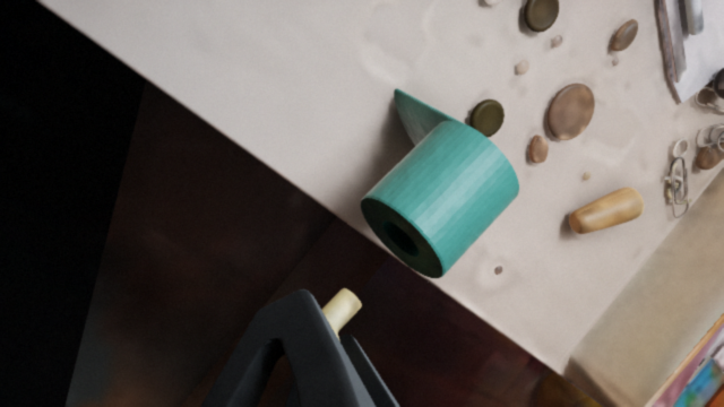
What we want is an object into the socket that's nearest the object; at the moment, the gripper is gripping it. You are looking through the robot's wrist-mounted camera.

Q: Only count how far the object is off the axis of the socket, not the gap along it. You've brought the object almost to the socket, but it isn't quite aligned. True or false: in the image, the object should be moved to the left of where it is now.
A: True
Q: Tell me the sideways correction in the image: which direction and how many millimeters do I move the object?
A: Left, 1.5 mm
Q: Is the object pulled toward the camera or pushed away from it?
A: pushed
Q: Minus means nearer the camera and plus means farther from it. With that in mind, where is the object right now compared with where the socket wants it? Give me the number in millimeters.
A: +4.0 mm
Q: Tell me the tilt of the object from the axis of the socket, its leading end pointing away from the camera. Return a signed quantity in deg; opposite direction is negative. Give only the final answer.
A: 1
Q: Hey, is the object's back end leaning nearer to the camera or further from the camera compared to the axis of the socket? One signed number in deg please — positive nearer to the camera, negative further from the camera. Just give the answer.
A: 1
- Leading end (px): (353, 296)
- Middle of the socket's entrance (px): (400, 238)
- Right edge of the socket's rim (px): (418, 256)
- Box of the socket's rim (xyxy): [382, 220, 419, 256]
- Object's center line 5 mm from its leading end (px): (339, 310)
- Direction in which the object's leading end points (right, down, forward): [0.68, -0.66, 0.33]
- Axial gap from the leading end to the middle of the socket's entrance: 17.9 mm
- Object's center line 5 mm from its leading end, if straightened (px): (339, 310)
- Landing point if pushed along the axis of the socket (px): (401, 246)
